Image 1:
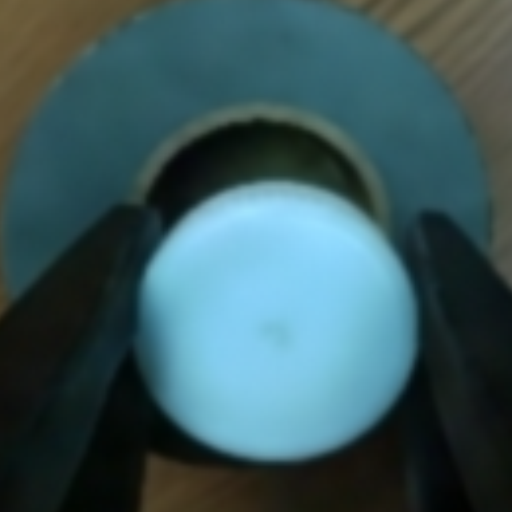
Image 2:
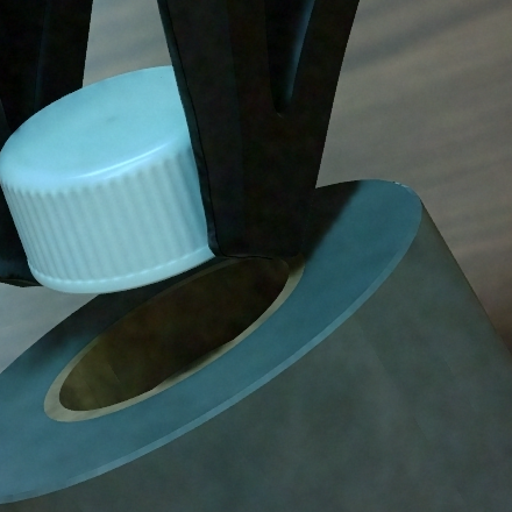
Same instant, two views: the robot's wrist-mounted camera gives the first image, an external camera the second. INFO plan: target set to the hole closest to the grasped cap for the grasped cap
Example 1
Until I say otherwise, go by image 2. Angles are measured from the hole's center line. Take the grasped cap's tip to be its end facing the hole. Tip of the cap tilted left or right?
Left

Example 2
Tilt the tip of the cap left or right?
Right

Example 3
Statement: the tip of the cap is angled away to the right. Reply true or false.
false

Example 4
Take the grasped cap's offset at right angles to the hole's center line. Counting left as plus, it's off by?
-4 mm

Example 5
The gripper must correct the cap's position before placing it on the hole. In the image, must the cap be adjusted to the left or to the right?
To the left

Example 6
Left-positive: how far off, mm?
-4 mm

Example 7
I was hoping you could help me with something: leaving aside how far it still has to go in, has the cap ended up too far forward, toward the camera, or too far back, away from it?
back

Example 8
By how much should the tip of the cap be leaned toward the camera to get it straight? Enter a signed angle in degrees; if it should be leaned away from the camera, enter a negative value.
9°
